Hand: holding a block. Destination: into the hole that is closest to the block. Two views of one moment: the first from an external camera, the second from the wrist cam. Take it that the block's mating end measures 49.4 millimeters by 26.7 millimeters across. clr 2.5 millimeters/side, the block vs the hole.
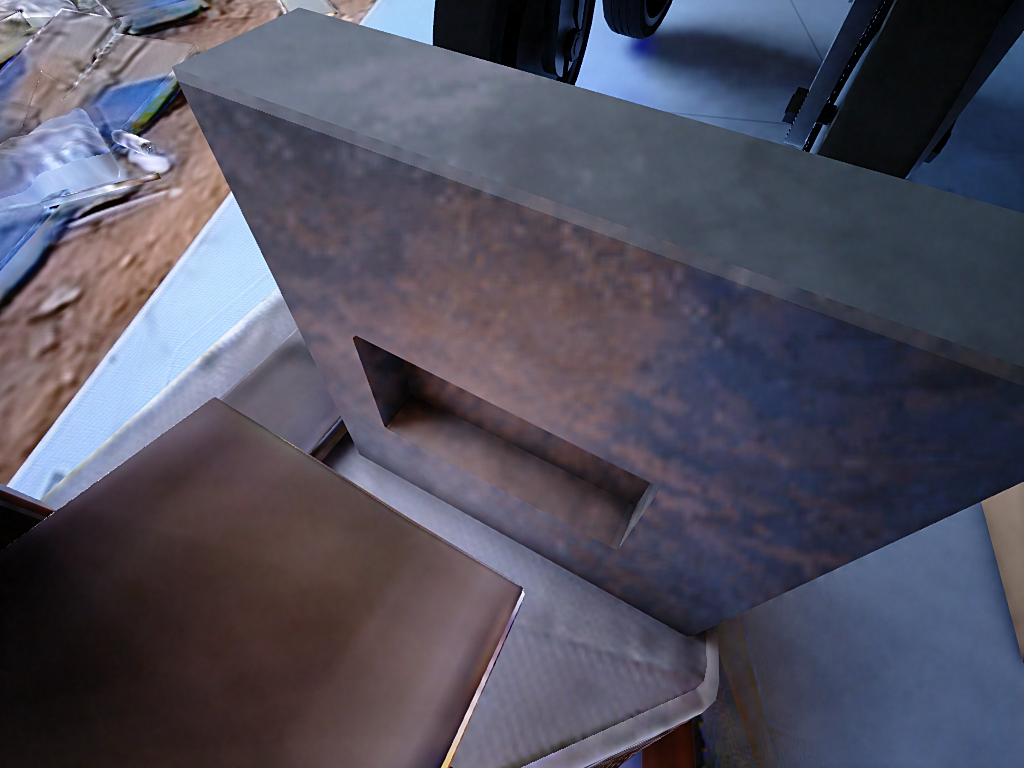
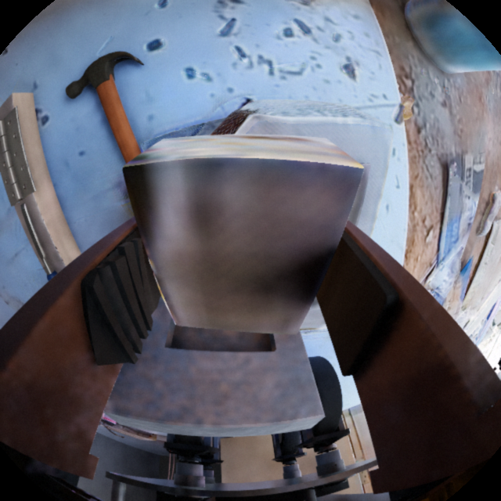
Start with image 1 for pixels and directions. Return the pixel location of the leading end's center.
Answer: (365, 522)

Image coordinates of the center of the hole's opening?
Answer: (493, 449)

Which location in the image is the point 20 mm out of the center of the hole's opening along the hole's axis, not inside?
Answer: (429, 548)

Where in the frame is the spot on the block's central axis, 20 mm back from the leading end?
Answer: (259, 655)

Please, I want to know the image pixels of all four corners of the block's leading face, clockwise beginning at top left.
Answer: (212, 390), (532, 572), (496, 636), (251, 489)

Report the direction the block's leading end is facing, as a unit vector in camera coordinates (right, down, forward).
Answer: [0.43, -0.61, 0.66]

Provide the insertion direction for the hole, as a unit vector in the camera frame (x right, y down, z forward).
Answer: [0.48, -0.71, 0.51]

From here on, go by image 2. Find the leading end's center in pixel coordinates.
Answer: (238, 307)

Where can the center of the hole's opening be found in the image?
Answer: (220, 327)

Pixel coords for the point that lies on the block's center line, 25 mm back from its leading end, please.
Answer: (238, 266)

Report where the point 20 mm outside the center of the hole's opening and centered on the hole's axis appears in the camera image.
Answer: (219, 300)

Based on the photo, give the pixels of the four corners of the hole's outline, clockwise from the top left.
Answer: (174, 305), (267, 306), (276, 351), (164, 349)

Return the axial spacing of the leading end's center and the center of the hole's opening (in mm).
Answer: 22.9

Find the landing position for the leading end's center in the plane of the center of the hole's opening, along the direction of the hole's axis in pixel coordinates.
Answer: (237, 339)

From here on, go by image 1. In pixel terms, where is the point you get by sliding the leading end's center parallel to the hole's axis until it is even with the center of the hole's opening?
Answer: (450, 406)

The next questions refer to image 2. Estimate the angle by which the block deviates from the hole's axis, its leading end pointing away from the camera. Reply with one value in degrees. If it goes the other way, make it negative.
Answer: +11

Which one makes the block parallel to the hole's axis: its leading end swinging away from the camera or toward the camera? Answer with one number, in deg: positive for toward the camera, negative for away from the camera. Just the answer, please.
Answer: +11

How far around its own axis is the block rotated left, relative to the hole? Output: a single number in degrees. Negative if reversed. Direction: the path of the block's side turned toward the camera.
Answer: +4

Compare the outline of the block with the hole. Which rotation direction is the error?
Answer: Clockwise

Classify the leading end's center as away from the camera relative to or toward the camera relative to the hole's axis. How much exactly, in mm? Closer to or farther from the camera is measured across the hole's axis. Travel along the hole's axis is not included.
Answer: 7.5 mm toward

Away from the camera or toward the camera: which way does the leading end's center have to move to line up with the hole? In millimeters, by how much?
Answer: 7.5 mm away

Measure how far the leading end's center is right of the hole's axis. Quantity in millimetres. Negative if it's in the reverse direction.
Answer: +8.4

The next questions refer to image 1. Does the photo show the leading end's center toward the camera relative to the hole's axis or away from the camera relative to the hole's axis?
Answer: toward

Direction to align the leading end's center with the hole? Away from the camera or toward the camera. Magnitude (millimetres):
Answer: 4.6 mm away
